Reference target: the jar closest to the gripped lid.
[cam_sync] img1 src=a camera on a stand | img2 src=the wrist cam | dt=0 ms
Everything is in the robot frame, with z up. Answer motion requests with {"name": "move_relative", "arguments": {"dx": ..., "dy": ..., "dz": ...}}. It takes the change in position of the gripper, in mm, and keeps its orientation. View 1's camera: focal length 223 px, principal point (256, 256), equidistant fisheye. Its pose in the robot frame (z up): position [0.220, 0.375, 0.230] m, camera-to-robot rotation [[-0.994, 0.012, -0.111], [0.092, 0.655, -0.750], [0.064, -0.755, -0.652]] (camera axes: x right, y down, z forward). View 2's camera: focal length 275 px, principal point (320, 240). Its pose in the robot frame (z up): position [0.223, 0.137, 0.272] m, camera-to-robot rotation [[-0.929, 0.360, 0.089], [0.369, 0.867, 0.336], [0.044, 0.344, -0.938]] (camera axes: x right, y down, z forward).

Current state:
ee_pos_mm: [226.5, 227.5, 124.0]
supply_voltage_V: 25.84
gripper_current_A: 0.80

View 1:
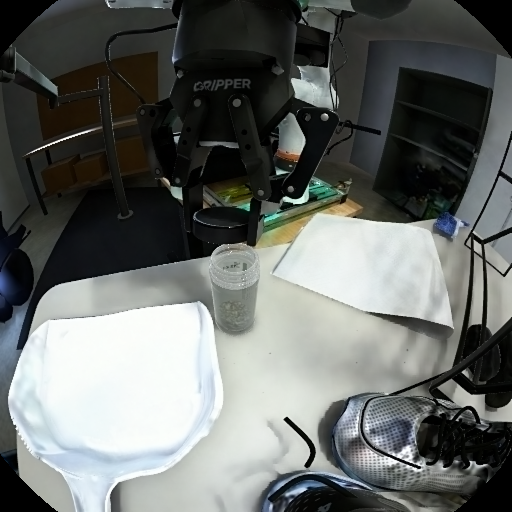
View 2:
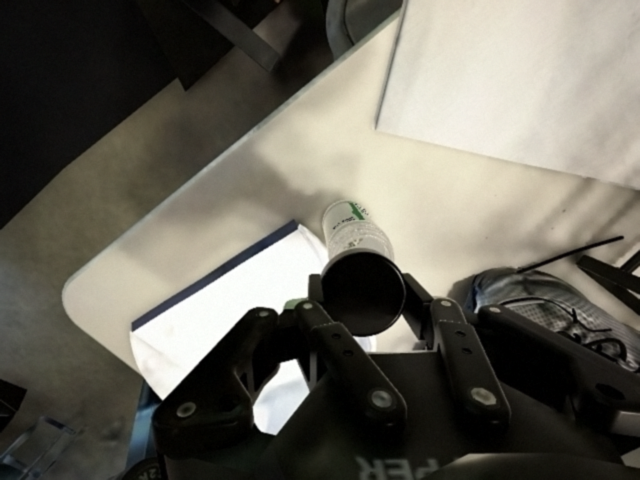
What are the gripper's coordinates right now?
[226.5, 227.5, 124.0]
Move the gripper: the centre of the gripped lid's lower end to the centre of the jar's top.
{"name": "move_relative", "arguments": {"dx": -8.9, "dy": 0.0, "dz": -28.2}}
